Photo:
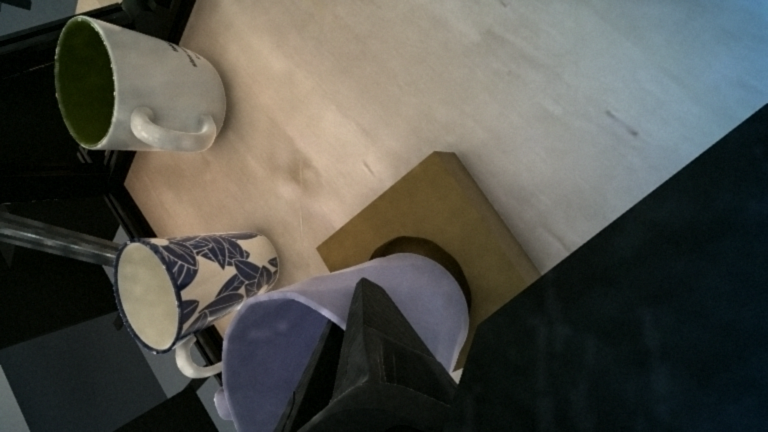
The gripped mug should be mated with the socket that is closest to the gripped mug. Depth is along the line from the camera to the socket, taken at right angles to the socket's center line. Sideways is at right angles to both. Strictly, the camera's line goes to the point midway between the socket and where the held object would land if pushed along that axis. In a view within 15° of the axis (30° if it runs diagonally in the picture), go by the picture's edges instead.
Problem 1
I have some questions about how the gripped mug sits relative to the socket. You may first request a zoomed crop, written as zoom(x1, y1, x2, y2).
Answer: zoom(310, 152, 590, 432)
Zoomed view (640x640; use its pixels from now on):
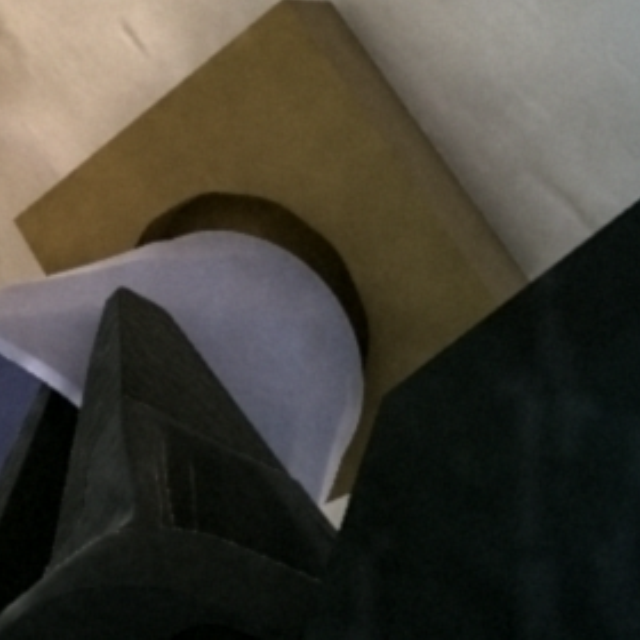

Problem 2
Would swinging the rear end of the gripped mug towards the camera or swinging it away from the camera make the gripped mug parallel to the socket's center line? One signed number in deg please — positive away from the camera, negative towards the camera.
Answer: 0

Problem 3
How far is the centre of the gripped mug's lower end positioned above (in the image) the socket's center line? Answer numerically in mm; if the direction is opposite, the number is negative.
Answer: -6.8

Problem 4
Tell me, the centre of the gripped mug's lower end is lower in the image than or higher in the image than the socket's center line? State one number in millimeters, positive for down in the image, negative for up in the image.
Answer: 6.8

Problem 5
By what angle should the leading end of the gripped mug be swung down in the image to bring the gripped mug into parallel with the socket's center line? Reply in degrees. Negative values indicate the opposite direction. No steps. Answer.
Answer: -1
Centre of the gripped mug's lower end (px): [236, 356]
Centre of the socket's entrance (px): [235, 322]
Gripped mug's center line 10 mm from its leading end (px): [220, 370]
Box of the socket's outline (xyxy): [122, 192, 369, 448]
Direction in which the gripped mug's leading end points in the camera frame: [0.49, -0.12, 0.86]
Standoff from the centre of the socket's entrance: 5.2 mm
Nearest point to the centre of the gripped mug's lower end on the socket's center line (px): [228, 329]
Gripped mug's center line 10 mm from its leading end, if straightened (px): [221, 370]
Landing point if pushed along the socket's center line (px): [244, 349]
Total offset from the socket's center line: 7.7 mm
